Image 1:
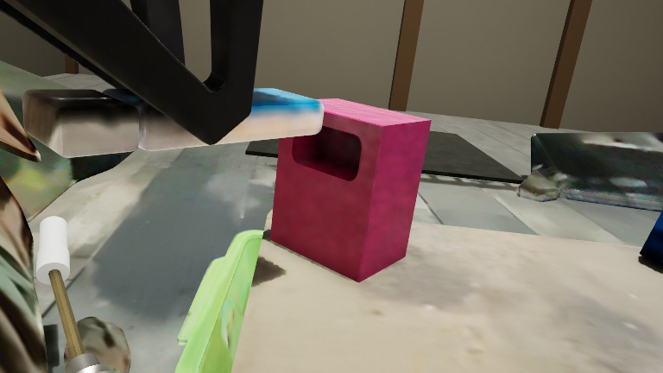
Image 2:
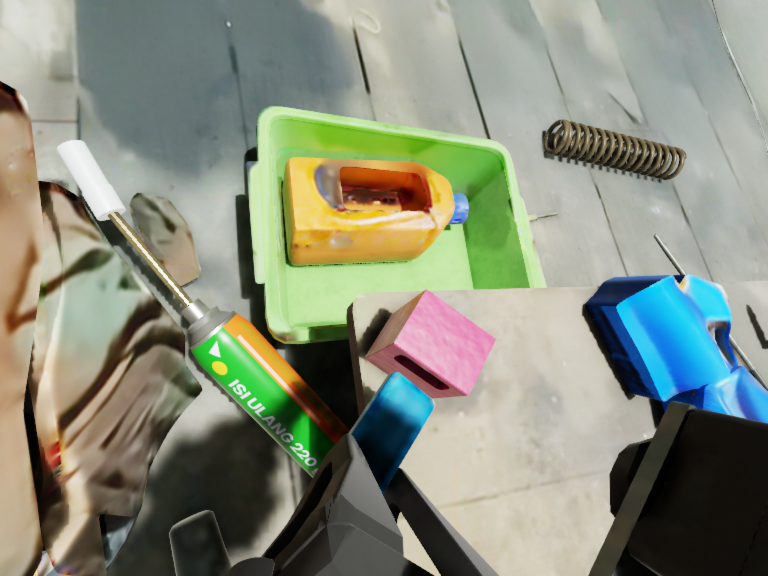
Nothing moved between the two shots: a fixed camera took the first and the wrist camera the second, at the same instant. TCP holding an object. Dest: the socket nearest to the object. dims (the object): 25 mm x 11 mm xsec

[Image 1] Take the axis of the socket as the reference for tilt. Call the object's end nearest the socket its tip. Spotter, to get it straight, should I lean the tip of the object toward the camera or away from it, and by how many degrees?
Away from the camera, 3.5°
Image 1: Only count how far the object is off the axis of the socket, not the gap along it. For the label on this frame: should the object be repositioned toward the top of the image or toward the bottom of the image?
Bottom
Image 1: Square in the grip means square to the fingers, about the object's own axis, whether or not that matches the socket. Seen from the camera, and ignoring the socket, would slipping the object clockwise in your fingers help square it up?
Yes
